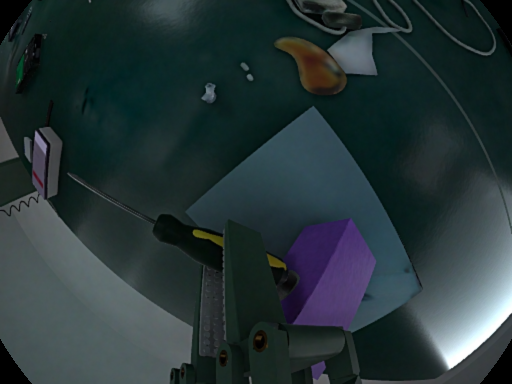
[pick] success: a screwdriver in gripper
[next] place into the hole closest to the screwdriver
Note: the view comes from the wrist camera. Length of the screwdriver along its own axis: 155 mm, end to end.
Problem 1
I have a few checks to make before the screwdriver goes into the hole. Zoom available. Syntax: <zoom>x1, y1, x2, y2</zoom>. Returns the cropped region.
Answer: <zoom>150, 160, 340, 350</zoom>
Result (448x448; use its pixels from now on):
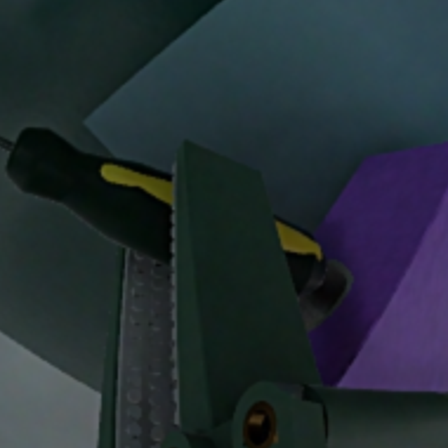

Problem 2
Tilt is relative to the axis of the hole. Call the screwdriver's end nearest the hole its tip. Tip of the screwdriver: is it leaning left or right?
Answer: Right.

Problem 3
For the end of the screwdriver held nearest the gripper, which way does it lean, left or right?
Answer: left

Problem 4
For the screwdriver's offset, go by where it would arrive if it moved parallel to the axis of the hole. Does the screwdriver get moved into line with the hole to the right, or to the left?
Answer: left

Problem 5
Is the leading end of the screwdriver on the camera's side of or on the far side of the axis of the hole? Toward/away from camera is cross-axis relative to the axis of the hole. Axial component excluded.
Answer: Camera's side

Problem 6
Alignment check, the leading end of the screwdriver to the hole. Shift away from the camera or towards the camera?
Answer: Away

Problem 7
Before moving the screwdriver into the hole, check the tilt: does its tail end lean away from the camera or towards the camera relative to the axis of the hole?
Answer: Towards

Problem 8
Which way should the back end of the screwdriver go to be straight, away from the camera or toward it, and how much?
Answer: Away from the camera, 9 degrees.

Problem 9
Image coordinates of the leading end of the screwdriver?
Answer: (315, 272)

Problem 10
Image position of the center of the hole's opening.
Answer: (308, 297)

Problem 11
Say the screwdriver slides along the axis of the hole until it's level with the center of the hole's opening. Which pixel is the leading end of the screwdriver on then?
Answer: (329, 286)
